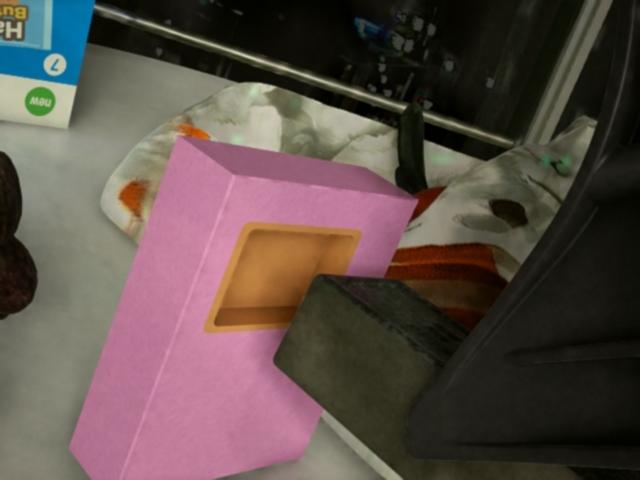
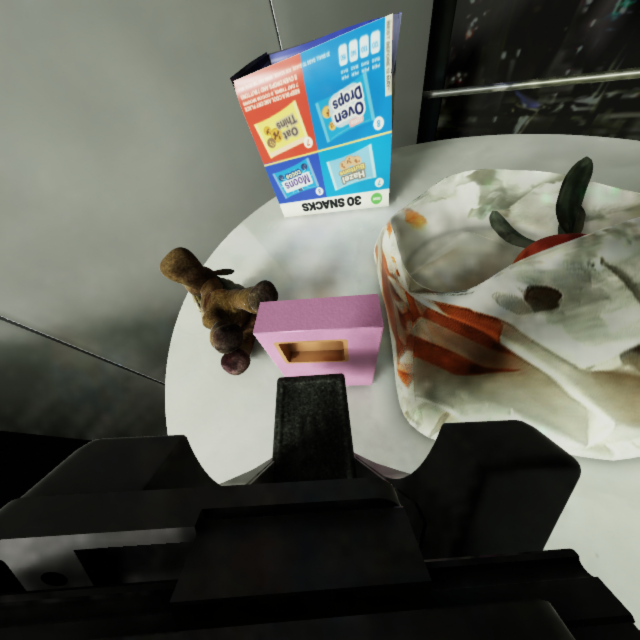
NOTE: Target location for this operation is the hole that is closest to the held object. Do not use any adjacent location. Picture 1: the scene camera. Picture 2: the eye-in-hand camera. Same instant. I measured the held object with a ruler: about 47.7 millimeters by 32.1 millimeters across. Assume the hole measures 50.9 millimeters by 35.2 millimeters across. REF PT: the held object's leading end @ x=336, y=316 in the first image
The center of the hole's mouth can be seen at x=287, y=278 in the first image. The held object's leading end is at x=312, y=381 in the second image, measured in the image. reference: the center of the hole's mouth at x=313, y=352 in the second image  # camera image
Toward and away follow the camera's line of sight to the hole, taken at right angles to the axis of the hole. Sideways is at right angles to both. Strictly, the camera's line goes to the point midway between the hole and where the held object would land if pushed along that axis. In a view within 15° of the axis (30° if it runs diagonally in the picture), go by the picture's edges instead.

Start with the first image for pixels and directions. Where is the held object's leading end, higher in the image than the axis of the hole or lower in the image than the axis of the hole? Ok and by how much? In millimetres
0.3 mm higher
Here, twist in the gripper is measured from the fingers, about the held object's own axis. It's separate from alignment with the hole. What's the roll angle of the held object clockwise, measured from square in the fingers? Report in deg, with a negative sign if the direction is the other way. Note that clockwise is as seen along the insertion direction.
-4
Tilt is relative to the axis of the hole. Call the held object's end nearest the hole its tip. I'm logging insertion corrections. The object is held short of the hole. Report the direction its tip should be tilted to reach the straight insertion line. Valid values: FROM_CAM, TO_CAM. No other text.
FROM_CAM
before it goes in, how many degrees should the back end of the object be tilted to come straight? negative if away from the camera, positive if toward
+4°
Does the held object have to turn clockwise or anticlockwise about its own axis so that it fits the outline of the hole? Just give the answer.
Anticlockwise
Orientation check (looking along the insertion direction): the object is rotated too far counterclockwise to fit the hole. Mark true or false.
False
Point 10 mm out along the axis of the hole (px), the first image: x=306, y=294
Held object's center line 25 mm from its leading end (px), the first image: x=394, y=362
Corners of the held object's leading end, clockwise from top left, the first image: x=314, y=270, x=397, y=277, x=354, y=355, x=267, y=361
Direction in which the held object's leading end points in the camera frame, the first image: [-0.68, -0.49, 0.54]
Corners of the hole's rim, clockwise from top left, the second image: x=277, y=343, x=343, y=340, x=344, y=360, x=288, y=362
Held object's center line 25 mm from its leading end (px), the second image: x=313, y=417
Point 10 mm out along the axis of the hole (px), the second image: x=312, y=363
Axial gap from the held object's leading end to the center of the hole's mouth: 24.6 mm
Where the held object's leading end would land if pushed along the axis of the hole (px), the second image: x=313, y=352
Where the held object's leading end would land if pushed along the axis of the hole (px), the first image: x=288, y=278
